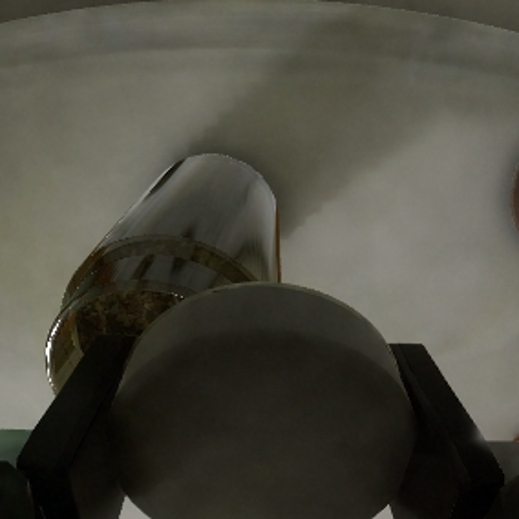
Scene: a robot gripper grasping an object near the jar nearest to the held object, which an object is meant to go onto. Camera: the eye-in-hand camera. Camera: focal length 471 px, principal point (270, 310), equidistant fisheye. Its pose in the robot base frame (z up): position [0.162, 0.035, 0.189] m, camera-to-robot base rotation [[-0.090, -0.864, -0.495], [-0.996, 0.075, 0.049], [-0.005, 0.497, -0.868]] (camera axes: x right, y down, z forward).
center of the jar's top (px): (152, 386)
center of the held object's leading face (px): (261, 408)
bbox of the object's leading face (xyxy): [123, 280, 399, 497]
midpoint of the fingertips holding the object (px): (260, 383)
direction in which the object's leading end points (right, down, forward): [-0.02, -0.47, 0.88]
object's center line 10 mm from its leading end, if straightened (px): (259, 454)
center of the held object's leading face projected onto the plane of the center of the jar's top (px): (261, 398)
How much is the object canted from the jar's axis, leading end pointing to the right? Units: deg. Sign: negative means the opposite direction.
-1
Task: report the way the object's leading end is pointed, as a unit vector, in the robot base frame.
[-0.03, 0.03, -1.00]
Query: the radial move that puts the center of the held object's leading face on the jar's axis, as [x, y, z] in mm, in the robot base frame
[3.9, 17.8, 0.0]
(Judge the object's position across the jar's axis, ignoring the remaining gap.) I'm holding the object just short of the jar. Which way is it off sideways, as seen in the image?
Right.
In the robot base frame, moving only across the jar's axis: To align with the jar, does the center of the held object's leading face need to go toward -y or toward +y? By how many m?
+y, 0.0178 m
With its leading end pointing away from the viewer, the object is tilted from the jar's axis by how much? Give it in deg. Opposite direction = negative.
2
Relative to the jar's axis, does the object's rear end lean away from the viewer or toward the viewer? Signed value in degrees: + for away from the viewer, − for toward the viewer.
-2
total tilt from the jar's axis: 2°
